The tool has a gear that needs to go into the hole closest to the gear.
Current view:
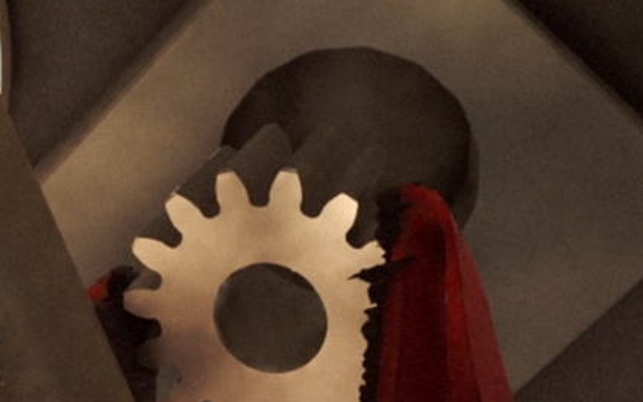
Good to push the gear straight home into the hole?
No. Tilt the gear's tail end 12° right and 4° away from the camera, pivoting on its leading end. Move the gear 6.8 mm right and 5.9 mm towards the camera. Then slide it straight in.
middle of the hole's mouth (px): (347, 174)
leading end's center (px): (309, 254)
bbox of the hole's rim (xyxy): [215, 46, 478, 294]
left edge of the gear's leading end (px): (177, 251)
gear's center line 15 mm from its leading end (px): (287, 290)
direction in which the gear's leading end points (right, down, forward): [0.26, -0.21, 0.94]
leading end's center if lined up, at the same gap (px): (351, 216)
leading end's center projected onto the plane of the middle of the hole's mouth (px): (308, 209)
